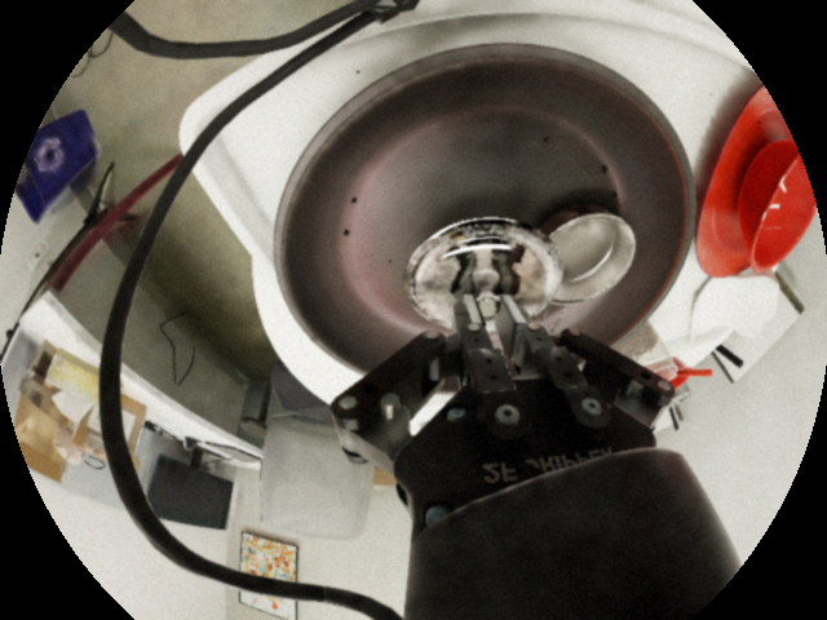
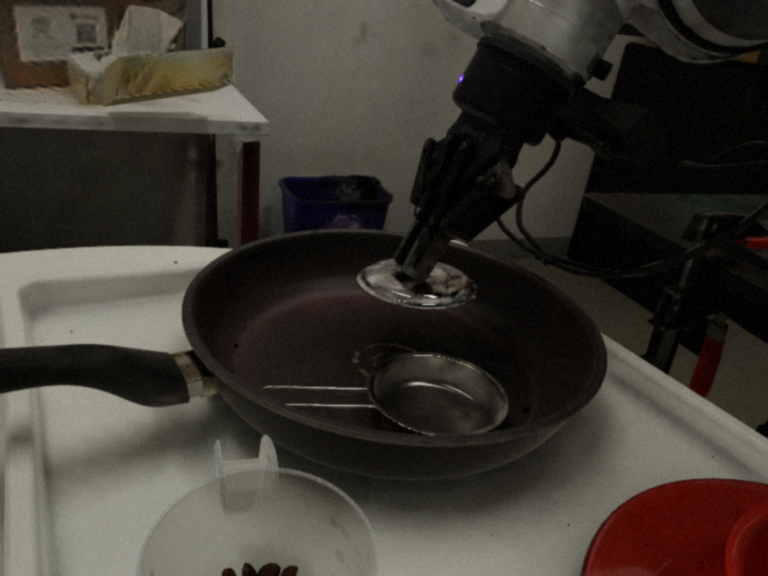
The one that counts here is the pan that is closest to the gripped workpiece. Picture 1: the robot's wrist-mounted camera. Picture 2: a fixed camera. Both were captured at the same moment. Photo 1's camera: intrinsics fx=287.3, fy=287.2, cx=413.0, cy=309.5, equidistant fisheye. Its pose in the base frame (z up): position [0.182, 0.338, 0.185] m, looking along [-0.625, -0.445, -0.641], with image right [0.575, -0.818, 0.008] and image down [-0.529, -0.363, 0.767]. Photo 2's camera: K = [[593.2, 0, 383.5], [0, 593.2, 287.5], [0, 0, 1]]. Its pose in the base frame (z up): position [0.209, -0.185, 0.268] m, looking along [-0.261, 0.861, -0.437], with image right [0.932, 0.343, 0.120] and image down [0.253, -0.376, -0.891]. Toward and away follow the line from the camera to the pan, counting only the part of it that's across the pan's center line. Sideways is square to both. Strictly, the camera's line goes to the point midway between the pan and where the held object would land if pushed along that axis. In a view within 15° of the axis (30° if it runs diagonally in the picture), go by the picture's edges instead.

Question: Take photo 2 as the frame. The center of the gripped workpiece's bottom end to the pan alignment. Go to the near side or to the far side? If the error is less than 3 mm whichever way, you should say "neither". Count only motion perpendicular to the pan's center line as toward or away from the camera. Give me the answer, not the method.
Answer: Near side

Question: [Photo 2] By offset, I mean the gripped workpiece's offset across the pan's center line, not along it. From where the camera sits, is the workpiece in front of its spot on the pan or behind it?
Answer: behind

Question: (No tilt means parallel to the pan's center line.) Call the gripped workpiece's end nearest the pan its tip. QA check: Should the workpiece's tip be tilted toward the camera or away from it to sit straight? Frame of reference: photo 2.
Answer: The tip should be tilted 4° away from the camera.

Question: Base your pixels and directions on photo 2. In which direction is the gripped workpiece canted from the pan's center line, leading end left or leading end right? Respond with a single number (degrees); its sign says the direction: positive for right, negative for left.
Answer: 3

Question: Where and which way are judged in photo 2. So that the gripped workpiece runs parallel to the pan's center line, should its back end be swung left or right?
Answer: Right

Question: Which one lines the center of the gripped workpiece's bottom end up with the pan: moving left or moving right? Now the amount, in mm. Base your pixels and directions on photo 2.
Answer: Left, 13 mm

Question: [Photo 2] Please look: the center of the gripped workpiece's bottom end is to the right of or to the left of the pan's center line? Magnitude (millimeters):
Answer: Right, 13 mm
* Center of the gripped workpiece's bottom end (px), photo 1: [484, 284]
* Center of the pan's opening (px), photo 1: [510, 303]
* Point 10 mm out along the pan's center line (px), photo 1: [513, 315]
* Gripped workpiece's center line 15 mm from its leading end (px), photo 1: [487, 303]
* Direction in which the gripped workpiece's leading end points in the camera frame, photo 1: [0.07, -0.78, 0.63]
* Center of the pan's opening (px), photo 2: [397, 303]
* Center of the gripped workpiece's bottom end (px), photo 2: [417, 283]
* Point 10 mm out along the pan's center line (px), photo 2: [399, 291]
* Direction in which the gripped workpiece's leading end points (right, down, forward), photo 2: [-0.08, 0.92, 0.38]
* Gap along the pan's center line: 5 mm
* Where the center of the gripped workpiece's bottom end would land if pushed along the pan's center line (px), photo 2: [416, 288]
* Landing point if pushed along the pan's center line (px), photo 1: [483, 279]
